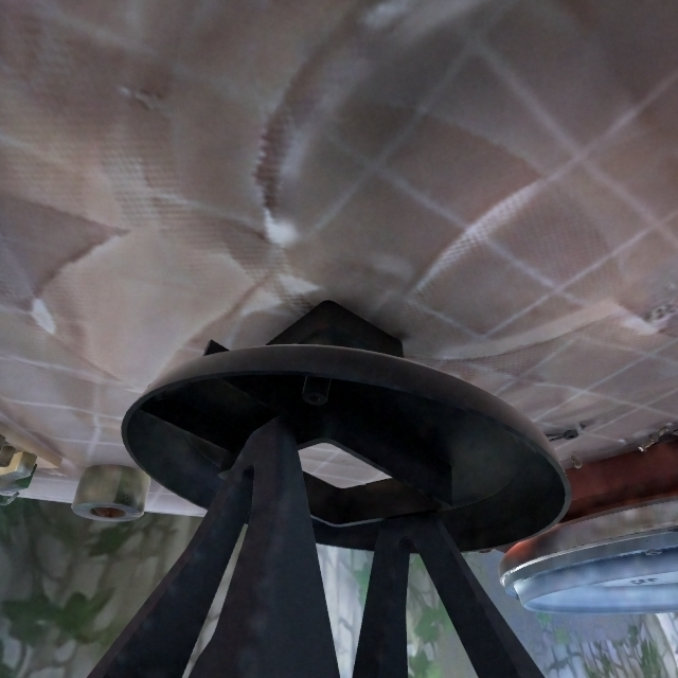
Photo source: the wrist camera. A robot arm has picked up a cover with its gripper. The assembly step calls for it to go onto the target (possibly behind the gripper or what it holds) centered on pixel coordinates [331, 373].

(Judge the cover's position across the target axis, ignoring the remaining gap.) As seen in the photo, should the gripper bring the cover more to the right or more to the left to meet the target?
It should bring it more to the left.
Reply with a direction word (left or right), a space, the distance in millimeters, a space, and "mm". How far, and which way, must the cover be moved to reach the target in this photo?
left 1 mm
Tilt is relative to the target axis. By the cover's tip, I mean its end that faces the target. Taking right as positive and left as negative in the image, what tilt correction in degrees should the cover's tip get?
-10°
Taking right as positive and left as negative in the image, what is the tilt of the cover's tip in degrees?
10°
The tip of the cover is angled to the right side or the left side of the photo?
It is angled to the right side.
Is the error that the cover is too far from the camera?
No
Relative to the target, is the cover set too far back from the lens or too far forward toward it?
Too far forward toward the lens, 22 mm.
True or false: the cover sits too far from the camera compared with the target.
False
